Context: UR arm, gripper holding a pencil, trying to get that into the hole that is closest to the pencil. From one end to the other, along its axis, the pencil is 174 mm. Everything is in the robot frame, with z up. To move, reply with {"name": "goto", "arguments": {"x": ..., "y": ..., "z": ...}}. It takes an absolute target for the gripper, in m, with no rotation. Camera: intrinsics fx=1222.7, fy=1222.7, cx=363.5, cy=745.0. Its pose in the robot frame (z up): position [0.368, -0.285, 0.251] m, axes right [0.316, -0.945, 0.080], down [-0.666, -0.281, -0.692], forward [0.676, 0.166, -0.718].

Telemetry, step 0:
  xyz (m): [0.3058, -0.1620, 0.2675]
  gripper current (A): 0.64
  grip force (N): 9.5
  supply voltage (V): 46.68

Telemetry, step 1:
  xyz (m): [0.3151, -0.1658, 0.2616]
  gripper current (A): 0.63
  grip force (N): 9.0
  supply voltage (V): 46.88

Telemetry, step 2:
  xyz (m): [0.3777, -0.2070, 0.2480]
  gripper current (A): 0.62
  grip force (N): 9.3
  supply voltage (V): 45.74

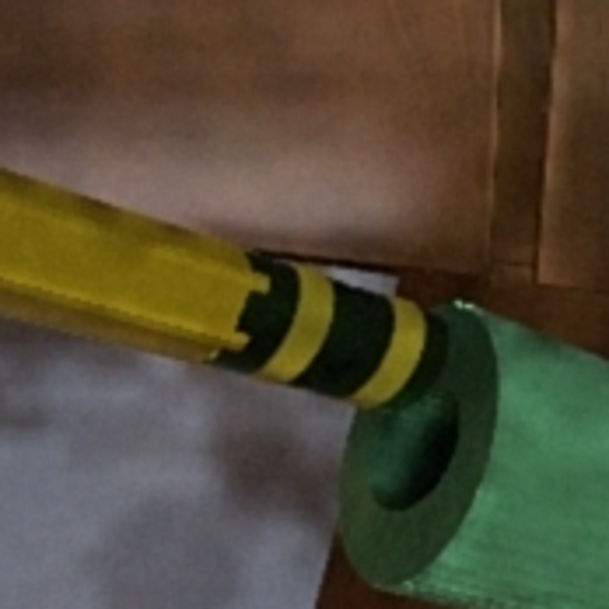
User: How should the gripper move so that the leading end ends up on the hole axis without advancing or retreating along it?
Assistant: {"name": "goto", "arguments": {"x": 0.3763, "y": -0.2053, "z": 0.2430}}
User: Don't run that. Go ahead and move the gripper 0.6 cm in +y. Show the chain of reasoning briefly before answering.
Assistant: Now at [0.3777, -0.2070, 0.2480]
Move by [0.0000, 0.0060, 0.0000]
x: 0.3777 + 0.0000 = 0.3777
y: -0.2070 + 0.0060 = -0.2010
z: 0.2480 + 0.0000 = 0.2480
Final answer: {"name": "goto", "arguments": {"x": 0.3777, "y": -0.2010, "z": 0.2480}}
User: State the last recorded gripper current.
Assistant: 0.62 A
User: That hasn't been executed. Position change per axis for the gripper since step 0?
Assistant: [0.0719, -0.0450, -0.0195]
